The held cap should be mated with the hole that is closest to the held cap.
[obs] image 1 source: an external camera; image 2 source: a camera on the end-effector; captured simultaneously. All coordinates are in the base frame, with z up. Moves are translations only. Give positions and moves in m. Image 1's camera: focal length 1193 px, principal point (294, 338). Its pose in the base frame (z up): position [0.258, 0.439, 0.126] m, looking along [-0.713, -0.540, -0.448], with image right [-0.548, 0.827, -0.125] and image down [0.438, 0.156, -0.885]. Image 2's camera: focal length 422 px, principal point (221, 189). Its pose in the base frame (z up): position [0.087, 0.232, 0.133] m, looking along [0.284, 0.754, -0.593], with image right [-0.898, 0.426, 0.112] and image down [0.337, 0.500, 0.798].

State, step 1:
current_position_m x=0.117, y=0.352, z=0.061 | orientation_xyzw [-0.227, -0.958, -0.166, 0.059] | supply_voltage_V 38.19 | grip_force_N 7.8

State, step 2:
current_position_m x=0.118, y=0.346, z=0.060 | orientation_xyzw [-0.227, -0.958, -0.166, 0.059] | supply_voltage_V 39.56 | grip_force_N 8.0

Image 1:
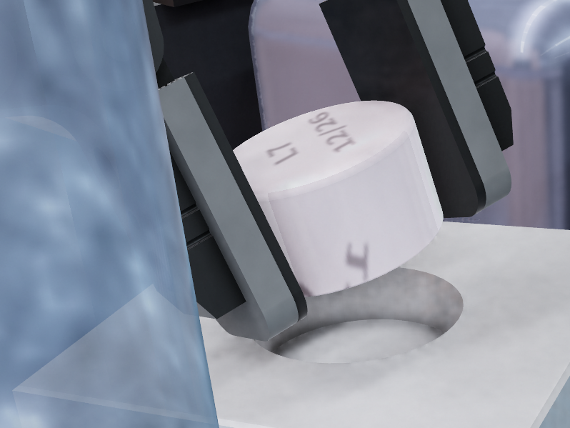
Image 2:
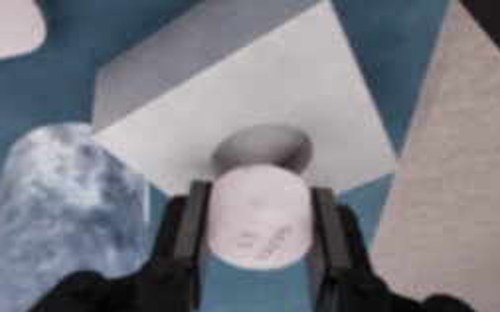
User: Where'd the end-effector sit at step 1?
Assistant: x=0.117, y=0.352, z=0.061

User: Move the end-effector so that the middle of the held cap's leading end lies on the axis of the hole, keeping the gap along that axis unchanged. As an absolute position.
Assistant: x=0.114, y=0.344, z=0.060

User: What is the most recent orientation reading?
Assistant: [-0.227, -0.958, -0.166, 0.059]
